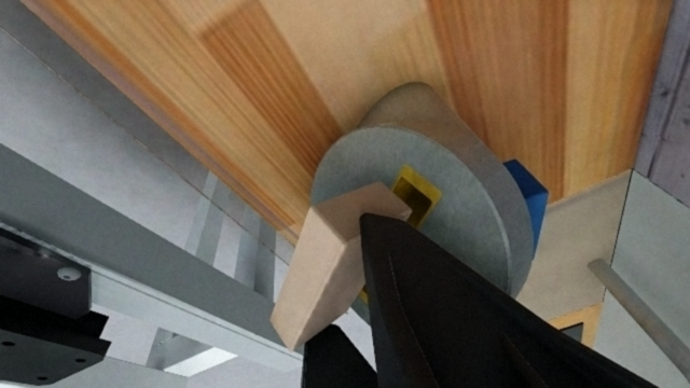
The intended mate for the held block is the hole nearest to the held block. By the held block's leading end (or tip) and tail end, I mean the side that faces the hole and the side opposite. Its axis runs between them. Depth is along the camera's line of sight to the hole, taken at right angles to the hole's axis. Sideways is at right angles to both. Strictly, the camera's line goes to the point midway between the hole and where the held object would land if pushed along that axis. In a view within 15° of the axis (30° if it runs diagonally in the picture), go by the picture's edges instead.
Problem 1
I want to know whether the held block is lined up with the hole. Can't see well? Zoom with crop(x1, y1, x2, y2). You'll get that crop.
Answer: crop(310, 148, 550, 388)
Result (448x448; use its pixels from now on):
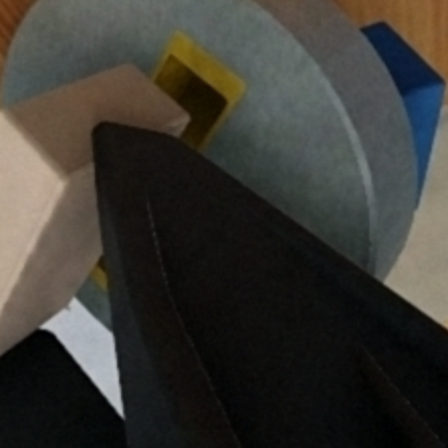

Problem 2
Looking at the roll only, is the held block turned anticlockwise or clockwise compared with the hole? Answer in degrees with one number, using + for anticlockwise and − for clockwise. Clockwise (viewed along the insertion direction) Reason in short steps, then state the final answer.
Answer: Across its leading end, its midline runs from (72, 174) to (121, 228)
Matched to the hole, that would run from (72, 175) to (121, 227)
So it's rolled about 1° clockwise
Answer: -1

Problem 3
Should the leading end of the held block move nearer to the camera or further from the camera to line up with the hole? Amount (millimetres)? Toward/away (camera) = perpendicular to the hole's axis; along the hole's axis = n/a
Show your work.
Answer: Leading end at (96, 200), hole at (136, 179)
Gap along the axis ≈ 17.3 mm
Pushed straight in, it lands at (150, 169)
Its miss has a component of 18.0 px nearer to the camera
Scale that way ≈ 3.33 px/mm
Offset = 18.0 / 3.33 = 5.4 mm
Answer: 5.4 mm further
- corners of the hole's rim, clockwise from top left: (170, 52), (230, 101), (109, 279), (70, 233)
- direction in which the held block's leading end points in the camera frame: [0.70, -0.25, 0.67]
